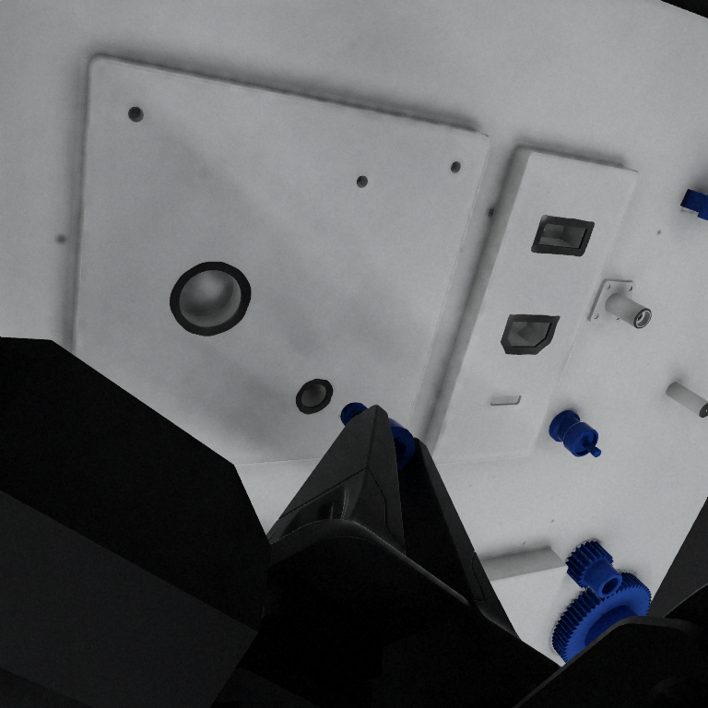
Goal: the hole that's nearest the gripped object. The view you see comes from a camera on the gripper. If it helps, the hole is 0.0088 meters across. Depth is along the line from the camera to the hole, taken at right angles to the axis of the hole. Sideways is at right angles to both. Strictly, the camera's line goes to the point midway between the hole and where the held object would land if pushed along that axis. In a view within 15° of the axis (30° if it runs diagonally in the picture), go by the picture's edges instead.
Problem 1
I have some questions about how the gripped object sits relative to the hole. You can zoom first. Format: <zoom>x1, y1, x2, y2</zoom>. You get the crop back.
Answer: <zoom>280, 320, 390, 430</zoom>
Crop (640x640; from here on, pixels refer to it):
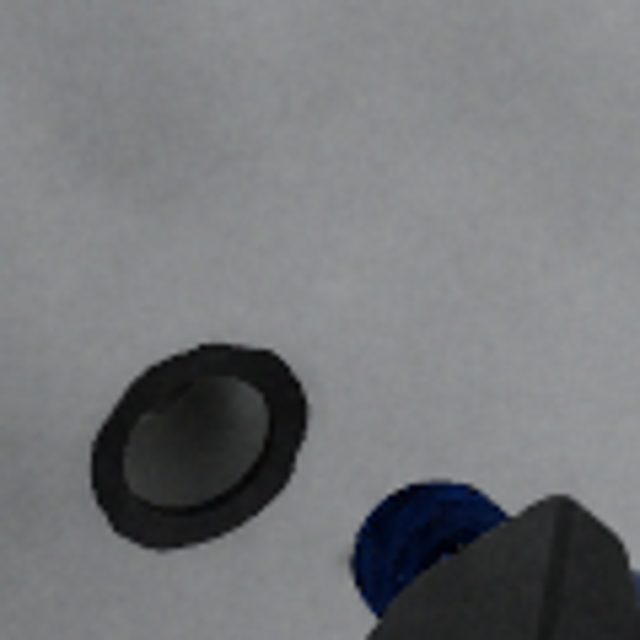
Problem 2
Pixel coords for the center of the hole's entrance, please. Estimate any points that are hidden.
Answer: (199, 447)
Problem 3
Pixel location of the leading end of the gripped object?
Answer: (427, 552)
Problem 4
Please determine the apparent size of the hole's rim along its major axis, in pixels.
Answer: 162 px
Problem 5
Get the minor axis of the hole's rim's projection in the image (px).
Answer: 125 px
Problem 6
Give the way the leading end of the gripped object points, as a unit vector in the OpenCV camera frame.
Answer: [-0.37, -0.24, 0.90]
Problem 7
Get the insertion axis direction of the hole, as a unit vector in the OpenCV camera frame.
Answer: [-0.42, -0.46, 0.78]
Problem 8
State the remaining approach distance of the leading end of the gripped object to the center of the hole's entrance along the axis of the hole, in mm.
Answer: 18.2 mm
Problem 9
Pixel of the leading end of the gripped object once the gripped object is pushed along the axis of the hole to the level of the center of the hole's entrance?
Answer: (286, 375)
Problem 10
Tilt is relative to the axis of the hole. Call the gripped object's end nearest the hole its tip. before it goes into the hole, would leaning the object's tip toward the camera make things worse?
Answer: no
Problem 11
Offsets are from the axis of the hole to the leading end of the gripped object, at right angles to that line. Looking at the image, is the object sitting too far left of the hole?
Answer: No
